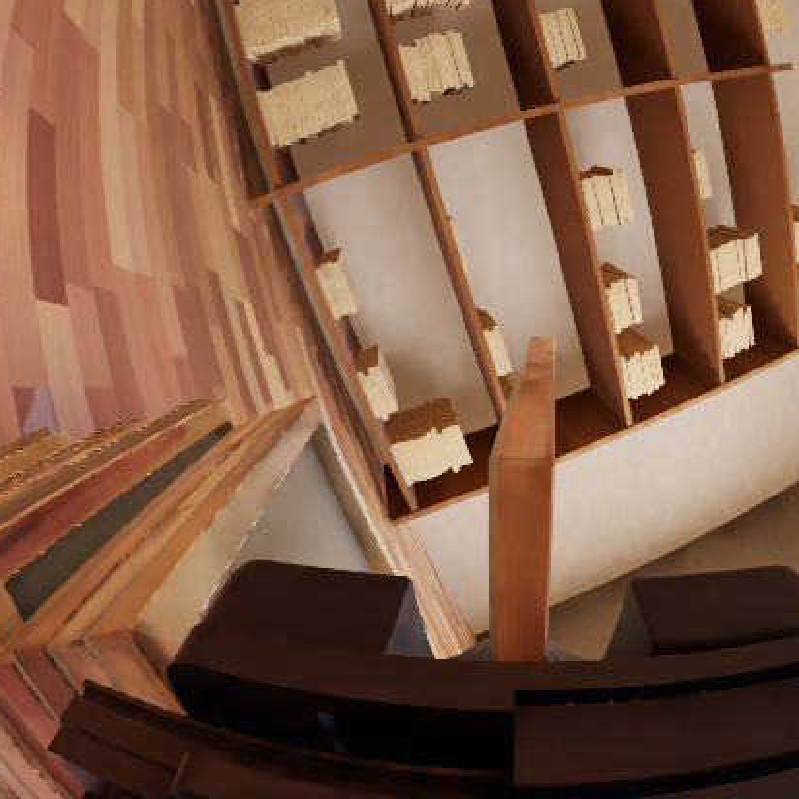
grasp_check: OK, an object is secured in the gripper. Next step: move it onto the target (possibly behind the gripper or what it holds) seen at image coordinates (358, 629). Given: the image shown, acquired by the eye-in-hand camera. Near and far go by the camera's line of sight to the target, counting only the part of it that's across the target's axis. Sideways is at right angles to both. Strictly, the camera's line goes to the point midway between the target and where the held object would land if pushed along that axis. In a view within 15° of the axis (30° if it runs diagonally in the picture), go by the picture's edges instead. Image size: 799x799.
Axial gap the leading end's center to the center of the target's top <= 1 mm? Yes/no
no

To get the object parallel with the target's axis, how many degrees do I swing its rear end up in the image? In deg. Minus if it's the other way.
25
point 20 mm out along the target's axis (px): (402,615)

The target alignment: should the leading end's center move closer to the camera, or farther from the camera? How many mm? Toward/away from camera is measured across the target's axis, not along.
Unclear from this view: somewhere between 29.0 mm closer and 18.0 mm closer. I'd look again from closer, or from another side.

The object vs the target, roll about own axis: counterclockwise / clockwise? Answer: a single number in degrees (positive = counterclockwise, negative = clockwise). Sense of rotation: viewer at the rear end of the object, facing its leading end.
-1

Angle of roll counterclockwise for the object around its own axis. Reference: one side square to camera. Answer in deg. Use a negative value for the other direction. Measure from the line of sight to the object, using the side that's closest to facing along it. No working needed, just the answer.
29
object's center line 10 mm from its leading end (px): (540,544)

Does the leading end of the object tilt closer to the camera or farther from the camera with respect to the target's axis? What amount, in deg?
farther, 3°
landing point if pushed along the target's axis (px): (363,598)
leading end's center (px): (517,543)
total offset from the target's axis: 26.8 mm
